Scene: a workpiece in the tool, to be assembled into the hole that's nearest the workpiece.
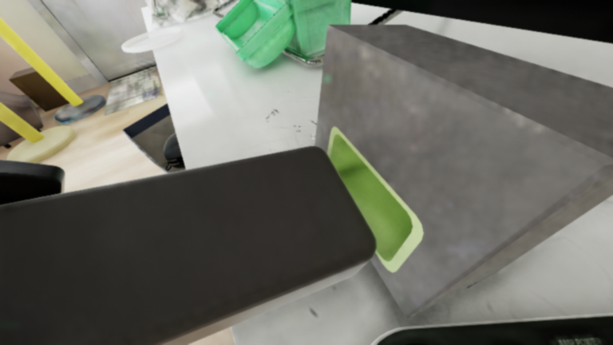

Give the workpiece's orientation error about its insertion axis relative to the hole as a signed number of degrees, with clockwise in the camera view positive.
8°
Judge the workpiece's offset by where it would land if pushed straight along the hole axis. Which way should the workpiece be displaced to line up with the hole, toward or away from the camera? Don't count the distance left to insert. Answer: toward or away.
toward
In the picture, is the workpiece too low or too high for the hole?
It's too low in the picture.
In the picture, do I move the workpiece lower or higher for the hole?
Move it higher in the picture.
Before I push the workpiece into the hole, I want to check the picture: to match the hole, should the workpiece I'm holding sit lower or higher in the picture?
higher
